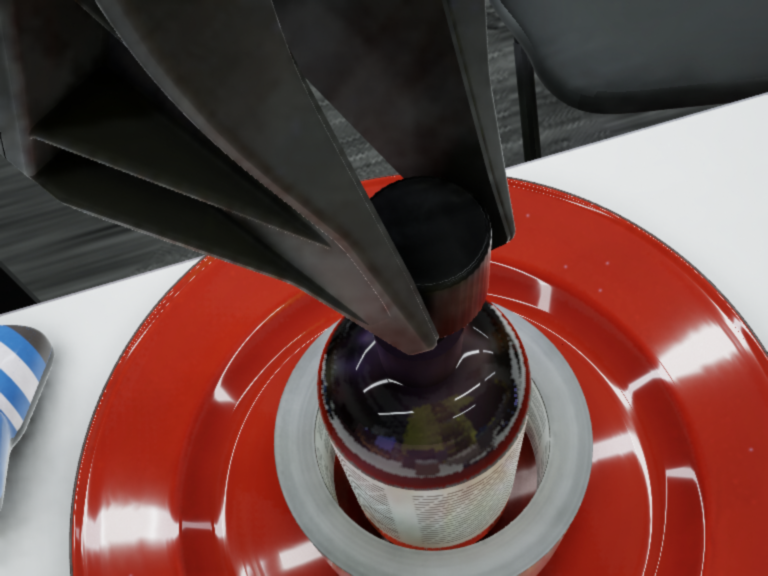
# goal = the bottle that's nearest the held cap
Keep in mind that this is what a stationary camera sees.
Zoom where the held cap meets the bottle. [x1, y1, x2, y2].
[350, 190, 560, 400]
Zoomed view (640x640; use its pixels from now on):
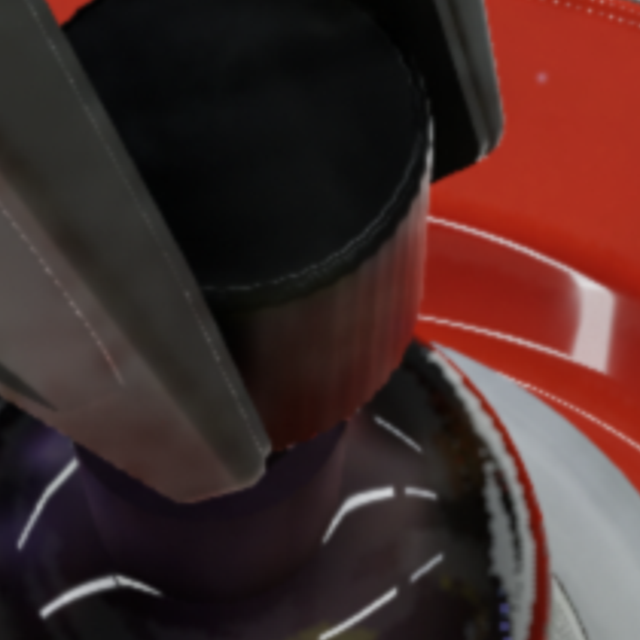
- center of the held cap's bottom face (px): (227, 283)
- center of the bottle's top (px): (205, 387)
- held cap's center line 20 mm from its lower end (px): (222, 126)
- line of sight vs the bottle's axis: 26.4°
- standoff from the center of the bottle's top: 19.2 mm
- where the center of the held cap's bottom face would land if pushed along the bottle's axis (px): (235, 405)
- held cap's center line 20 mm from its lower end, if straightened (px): (218, 128)
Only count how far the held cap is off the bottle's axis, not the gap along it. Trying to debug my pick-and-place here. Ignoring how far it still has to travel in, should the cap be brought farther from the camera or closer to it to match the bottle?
Farther
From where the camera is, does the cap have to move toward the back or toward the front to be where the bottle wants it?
back
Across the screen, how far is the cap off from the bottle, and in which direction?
2.2 mm to the right
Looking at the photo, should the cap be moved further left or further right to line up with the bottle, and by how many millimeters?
Further left, 2.2 mm
